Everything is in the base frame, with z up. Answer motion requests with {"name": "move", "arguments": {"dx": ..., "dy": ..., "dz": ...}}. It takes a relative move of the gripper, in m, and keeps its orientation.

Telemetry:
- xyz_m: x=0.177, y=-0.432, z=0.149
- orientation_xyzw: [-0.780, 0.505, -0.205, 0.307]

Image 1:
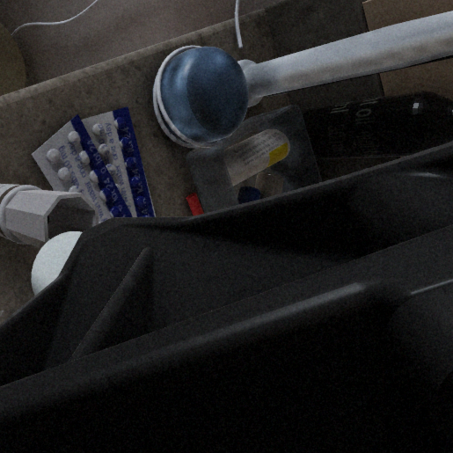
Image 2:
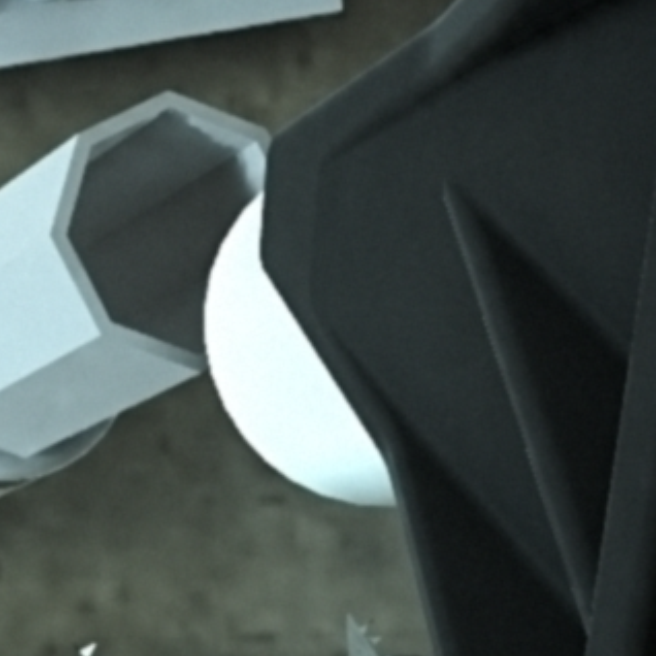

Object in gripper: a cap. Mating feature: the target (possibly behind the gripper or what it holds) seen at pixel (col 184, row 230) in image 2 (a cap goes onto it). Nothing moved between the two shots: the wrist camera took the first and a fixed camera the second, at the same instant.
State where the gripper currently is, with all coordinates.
x=0.177, y=-0.432, z=0.149
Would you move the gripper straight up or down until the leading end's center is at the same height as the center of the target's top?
{"name": "move", "arguments": {"dx": 0.000, "dy": 0.000, "dz": -0.004}}
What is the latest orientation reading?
[-0.780, 0.505, -0.205, 0.307]
